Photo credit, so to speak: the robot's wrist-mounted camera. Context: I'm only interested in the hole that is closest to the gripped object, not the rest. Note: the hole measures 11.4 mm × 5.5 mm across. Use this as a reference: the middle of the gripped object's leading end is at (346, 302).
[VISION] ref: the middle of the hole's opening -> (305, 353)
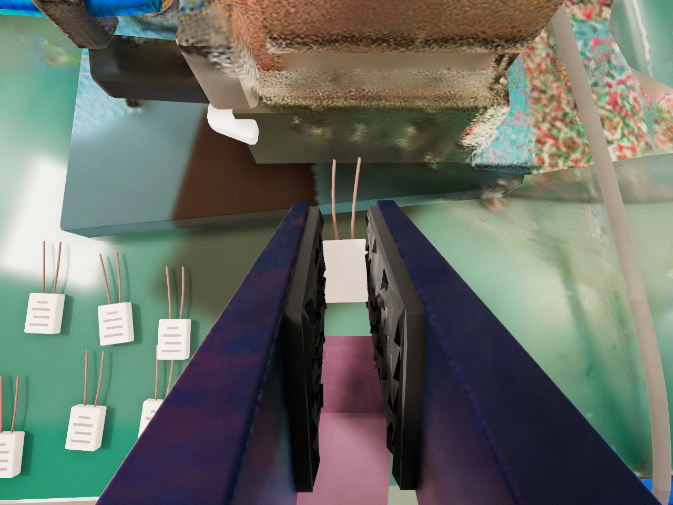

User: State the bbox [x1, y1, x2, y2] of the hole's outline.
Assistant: [281, 348, 328, 359]

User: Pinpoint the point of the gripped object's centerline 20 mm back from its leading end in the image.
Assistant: (344, 218)

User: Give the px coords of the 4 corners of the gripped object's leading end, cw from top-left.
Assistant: (322, 303), (326, 302), (370, 301), (368, 301)

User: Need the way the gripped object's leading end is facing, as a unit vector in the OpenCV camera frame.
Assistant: [0.03, 1.00, -0.08]

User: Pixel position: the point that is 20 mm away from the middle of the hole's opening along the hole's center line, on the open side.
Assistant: (305, 277)

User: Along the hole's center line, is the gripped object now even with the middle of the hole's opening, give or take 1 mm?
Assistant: No

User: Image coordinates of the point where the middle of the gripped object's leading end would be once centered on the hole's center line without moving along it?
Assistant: (305, 297)

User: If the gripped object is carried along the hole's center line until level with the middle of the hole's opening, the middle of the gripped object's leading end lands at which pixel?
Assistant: (345, 359)

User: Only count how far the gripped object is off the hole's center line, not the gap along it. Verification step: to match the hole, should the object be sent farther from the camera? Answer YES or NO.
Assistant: YES

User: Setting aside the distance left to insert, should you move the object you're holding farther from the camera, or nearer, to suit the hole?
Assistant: Farther

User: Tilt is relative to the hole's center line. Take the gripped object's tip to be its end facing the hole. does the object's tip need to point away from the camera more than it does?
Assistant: yes

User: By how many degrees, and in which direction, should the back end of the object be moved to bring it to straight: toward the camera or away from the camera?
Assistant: 18.7°, toward the camera

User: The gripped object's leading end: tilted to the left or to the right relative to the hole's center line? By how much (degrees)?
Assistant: 2.8° right

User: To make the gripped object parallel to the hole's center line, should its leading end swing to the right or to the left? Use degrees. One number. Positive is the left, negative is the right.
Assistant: +2.8

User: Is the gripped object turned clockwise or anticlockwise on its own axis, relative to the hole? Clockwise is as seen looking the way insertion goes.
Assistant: Clockwise

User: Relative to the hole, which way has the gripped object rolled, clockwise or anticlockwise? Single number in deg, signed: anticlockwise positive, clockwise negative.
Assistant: -9.7

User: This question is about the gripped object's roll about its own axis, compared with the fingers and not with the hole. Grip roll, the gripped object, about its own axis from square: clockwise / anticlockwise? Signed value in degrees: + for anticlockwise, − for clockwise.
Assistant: -8.1

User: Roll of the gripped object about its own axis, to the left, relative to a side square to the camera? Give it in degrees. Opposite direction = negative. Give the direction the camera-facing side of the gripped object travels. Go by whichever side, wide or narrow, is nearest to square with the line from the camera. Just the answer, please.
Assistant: +7.2
